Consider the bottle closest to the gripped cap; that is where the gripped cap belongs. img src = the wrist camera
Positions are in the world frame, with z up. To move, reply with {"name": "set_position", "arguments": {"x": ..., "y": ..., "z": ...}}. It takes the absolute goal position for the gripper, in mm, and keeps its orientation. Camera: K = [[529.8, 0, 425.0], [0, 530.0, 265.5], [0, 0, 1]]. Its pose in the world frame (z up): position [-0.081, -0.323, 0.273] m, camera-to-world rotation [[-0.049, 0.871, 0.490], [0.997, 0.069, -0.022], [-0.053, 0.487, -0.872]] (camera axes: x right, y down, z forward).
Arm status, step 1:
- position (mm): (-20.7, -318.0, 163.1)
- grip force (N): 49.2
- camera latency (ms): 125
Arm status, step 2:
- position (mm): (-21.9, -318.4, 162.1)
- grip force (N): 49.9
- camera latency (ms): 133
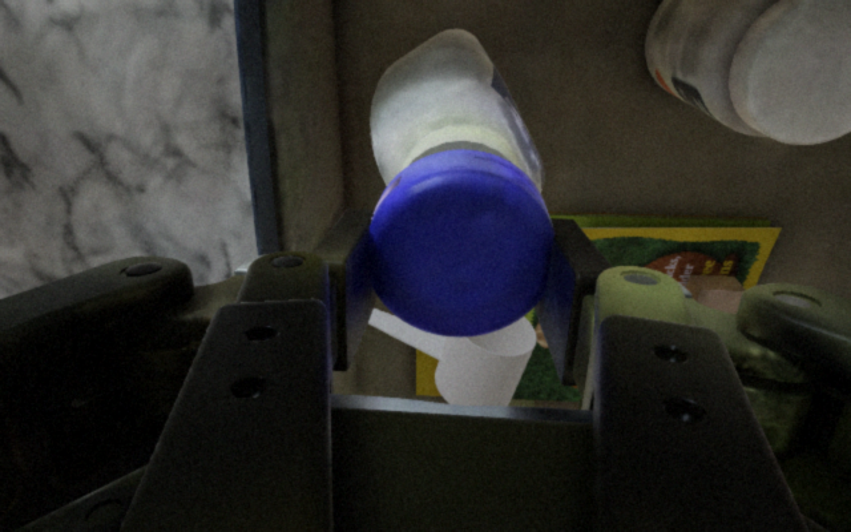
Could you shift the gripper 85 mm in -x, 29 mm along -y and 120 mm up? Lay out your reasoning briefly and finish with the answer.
Now at (-21.9, -318.4, 162.1)
Move by (-85.0, -29.0, 120.0)
x: -21.9 - 85.0 = -106.9
y: -318.4 - 29.0 = -347.4
z: 162.1 + 120.0 = 282.1
Final answer: {"name": "set_position", "arguments": {"x": -106.9, "y": -347.4, "z": 282.1}}
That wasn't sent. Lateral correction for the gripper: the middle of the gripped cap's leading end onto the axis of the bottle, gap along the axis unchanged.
{"name": "set_position", "arguments": {"x": -18.2, "y": -317.9, "z": 162.1}}
